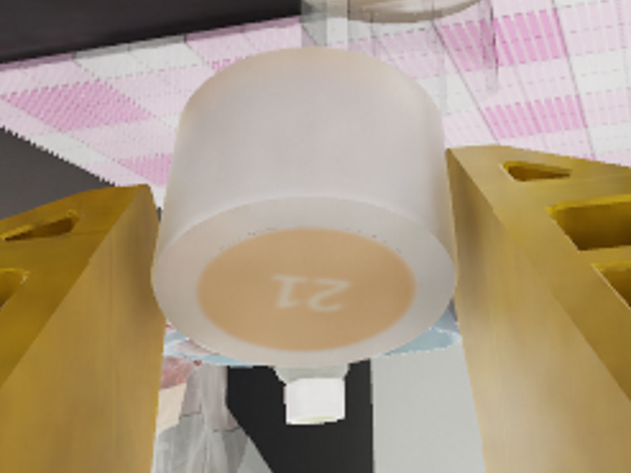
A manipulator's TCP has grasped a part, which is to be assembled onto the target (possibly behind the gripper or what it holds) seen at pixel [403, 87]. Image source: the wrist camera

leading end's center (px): (312, 140)
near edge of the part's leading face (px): (306, 43)
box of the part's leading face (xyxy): [177, 44, 443, 221]
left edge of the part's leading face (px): (178, 145)
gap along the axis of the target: 6.2 mm
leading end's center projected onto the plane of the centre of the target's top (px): (312, 87)

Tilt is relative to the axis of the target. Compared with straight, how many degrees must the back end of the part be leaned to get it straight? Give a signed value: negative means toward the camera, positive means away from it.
+22°

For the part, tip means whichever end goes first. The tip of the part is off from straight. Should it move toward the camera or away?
toward

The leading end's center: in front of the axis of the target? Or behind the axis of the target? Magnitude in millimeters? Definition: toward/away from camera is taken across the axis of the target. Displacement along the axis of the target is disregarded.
in front, 0.9 mm
